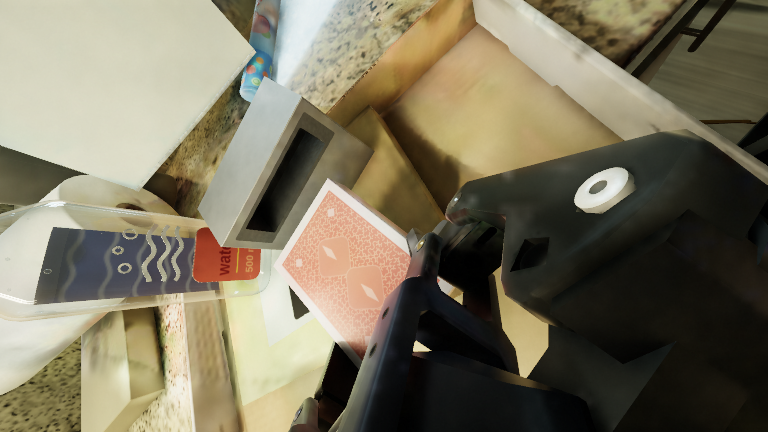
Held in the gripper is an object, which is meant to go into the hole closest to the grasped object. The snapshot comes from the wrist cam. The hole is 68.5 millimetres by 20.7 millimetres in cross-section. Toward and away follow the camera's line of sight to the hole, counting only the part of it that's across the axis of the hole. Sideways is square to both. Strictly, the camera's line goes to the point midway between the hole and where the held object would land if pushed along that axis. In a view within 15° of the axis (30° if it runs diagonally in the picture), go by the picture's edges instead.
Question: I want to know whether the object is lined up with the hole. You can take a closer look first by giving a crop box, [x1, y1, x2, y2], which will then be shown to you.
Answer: [160, 70, 410, 320]
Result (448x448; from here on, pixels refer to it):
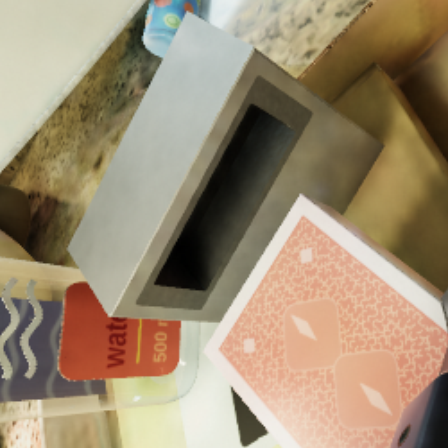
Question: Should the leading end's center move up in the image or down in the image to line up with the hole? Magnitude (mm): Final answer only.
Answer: 7.8 mm up
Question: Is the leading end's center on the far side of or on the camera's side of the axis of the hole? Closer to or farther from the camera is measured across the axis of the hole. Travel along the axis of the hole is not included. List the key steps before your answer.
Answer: Leading end at x=267, y=276, hole at x=226, y=205
Gap along the axis ≈ 18.1 mm
Pushed straight in, it lands at x=241, y=251
Its miss has a component of 43.8 px away from the camera
Scale that way ≈ 2.17 px/mm
Offset = 43.8 / 2.17 = 20.2 mm
Answer: far side
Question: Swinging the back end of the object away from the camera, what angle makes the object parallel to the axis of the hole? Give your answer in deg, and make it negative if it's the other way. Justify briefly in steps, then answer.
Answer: Leading end at x=267, y=276
50 mm back along its center line: x=362, y=368
If it were straight, that would be at x=357, y=366
The difference has a component of 5.1 px away from the camera
At about 1.39 px/mm, that's 5.1 / 1.39 = 3.7 mm
Its back end leans asin(3.7 / 50) = 4° that way, so its leading end points towards the camera
Answer: -4
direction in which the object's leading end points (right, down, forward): [-0.72, -0.55, 0.43]
